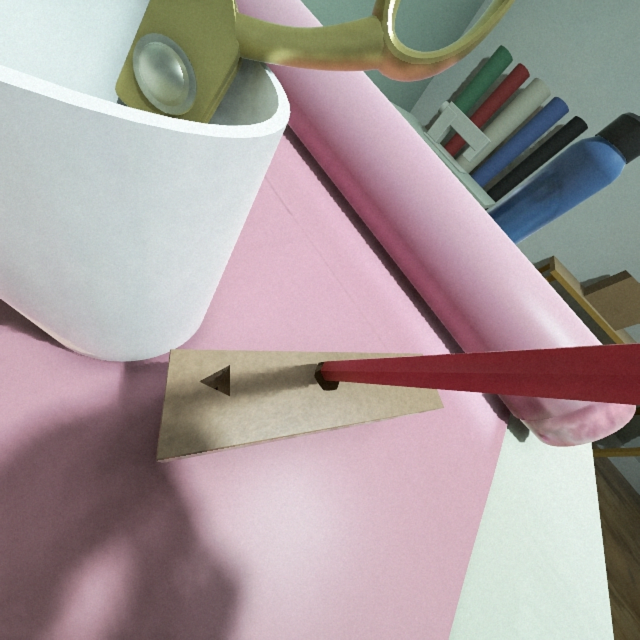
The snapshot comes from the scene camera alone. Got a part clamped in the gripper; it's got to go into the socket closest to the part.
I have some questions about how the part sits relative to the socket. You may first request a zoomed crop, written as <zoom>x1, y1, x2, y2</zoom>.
<zoom>270, 320, 370, 420</zoom>
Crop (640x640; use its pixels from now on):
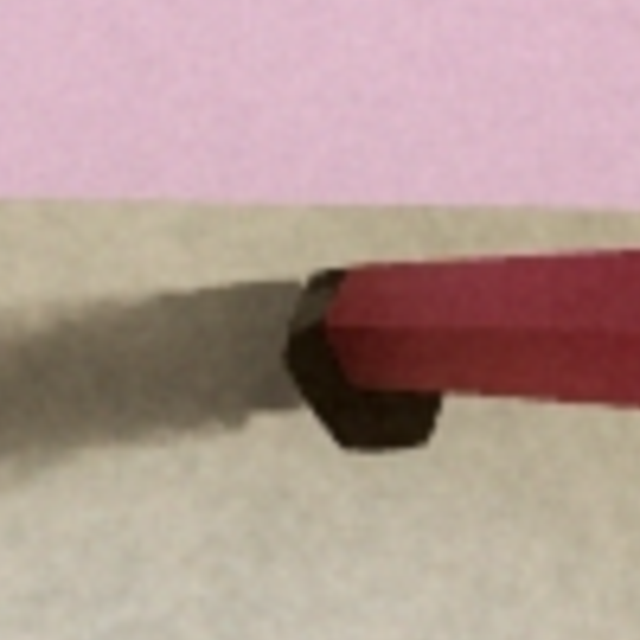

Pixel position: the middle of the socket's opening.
(369, 357)

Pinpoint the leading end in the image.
(381, 324)

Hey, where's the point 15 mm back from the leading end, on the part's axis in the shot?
(525, 325)

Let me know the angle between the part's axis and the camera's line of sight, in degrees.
32°

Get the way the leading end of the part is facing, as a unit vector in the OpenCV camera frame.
[-0.50, 0.18, 0.85]

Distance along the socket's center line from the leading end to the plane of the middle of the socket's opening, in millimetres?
1.8 mm

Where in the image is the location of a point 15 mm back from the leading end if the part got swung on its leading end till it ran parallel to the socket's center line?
(516, 242)

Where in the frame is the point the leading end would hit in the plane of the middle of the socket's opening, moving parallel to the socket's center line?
(367, 332)

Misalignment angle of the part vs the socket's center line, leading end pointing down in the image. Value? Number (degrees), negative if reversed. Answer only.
-16

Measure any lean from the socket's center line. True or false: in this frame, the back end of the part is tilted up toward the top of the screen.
False

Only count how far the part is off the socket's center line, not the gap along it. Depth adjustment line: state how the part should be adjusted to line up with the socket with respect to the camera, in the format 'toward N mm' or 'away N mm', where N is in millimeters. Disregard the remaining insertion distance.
toward 0.8 mm

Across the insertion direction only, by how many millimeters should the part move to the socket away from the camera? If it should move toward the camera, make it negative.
-0.8 mm

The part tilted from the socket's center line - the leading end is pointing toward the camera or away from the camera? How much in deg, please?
away, 8°

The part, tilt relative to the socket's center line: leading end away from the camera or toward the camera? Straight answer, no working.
away
